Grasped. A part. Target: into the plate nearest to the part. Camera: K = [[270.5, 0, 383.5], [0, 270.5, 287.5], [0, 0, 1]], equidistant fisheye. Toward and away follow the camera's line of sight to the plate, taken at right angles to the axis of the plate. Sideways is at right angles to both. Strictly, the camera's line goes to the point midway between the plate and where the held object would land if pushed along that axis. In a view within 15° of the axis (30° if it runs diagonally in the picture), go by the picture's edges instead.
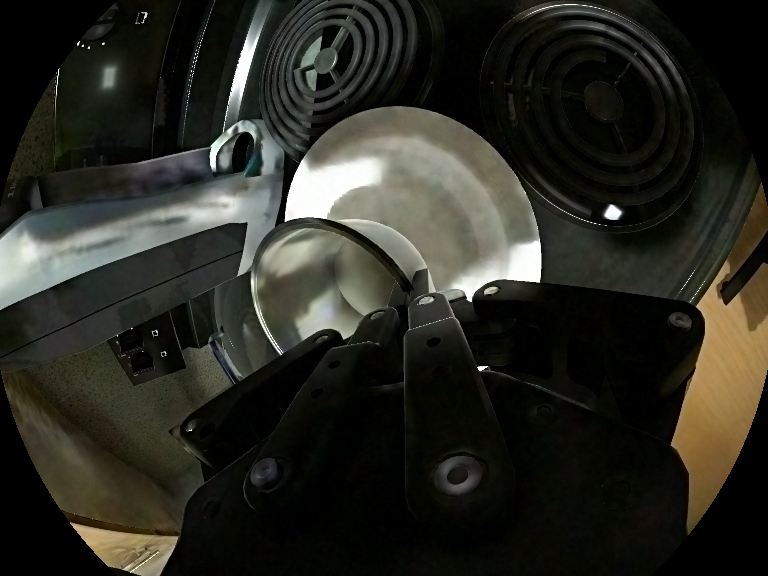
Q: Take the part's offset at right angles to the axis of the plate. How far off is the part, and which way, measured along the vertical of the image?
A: 10.3 mm toward the bottom

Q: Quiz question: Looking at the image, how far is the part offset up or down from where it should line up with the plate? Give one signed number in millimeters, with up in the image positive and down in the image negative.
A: -10.3 mm

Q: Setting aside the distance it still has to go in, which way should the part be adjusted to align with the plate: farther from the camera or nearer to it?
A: Farther

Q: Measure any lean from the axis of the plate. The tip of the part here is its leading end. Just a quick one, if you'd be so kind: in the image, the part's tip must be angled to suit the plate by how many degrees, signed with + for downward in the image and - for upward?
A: +6°

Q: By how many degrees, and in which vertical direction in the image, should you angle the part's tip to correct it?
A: 6° down

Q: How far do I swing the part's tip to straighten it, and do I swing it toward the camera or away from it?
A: 5°, toward the camera
